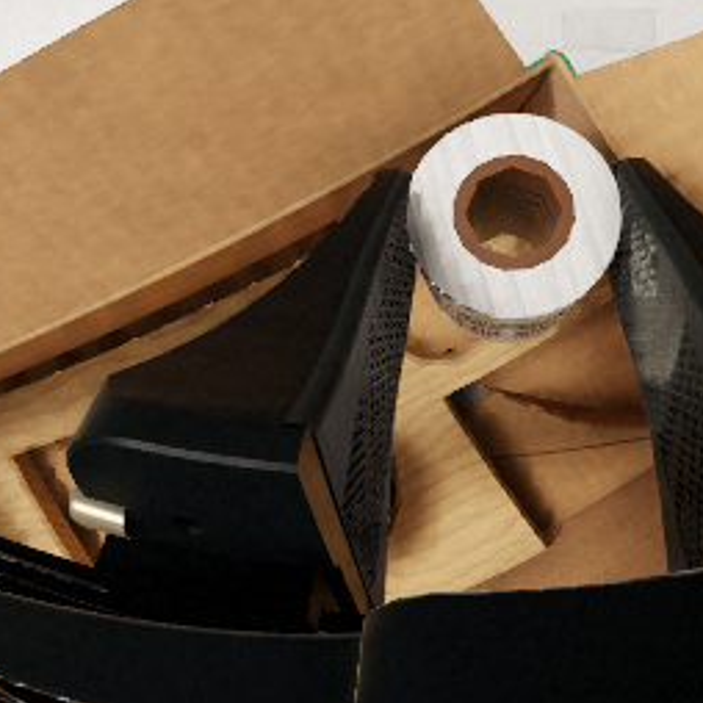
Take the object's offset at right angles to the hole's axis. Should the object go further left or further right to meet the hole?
left

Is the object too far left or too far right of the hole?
right

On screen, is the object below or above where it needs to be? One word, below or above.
above

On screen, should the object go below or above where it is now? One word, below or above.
below

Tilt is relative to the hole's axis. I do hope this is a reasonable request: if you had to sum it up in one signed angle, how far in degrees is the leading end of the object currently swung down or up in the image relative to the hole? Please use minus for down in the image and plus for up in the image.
-16°

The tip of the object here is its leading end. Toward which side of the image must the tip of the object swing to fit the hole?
Left

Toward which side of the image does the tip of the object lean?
Right
